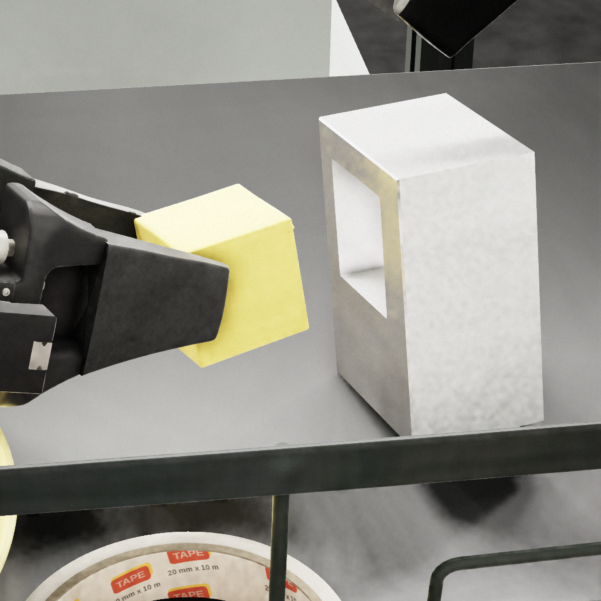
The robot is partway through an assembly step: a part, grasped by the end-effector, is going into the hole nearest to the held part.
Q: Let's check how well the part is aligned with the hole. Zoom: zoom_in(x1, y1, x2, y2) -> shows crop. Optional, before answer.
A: zoom_in(190, 100, 460, 370)
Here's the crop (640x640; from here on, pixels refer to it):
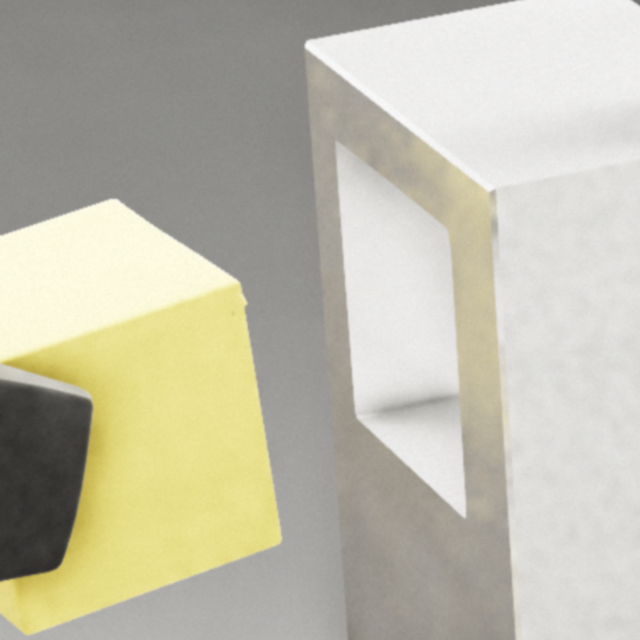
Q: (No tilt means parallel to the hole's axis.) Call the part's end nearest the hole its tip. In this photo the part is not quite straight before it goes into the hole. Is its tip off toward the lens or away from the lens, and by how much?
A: Away from the lens, 4°
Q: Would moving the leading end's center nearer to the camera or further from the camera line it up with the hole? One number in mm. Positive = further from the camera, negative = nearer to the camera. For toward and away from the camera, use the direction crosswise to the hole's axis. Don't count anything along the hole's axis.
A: 0.2
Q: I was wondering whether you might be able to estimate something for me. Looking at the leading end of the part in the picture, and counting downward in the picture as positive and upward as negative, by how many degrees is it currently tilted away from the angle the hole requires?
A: -7°
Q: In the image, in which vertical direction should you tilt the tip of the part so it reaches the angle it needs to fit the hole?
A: Down
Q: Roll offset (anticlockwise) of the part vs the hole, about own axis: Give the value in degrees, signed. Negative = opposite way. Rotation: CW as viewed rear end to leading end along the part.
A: -1
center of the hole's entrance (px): (400,326)
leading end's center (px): (201,367)
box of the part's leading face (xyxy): [116, 194, 287, 545]
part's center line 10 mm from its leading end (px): (126,393)
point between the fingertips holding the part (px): (16,413)
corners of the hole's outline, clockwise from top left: (334,137), (449,230), (467,521), (354,416)
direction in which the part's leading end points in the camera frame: [0.88, -0.31, 0.35]
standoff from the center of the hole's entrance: 25.8 mm
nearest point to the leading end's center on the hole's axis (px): (200,367)
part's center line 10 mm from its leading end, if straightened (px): (122,384)
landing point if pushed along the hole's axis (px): (401,326)
